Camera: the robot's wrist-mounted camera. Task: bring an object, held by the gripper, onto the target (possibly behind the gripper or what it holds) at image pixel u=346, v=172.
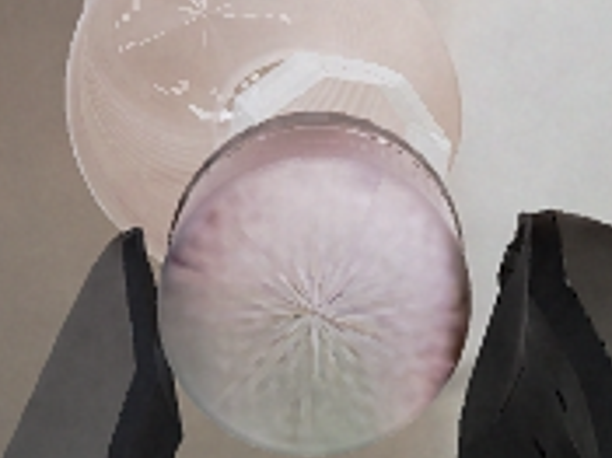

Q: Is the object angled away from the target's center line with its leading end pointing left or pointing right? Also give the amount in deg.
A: 9° right
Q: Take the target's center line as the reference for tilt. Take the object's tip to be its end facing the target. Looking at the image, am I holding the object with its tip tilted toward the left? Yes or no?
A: No
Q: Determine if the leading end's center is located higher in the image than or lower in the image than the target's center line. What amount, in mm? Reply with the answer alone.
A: 7.2 mm lower
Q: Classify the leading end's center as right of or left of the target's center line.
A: Left
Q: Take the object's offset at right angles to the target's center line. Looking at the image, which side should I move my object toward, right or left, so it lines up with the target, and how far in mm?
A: Right, 5.9 mm
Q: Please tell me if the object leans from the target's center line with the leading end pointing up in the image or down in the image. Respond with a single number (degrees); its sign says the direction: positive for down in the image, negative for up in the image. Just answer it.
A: -1
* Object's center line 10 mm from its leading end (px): (318, 280)
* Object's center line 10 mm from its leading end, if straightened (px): (333, 279)
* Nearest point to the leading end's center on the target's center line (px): (366, 190)
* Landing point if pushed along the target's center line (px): (298, 232)
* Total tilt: 9°
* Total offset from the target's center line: 9.4 mm
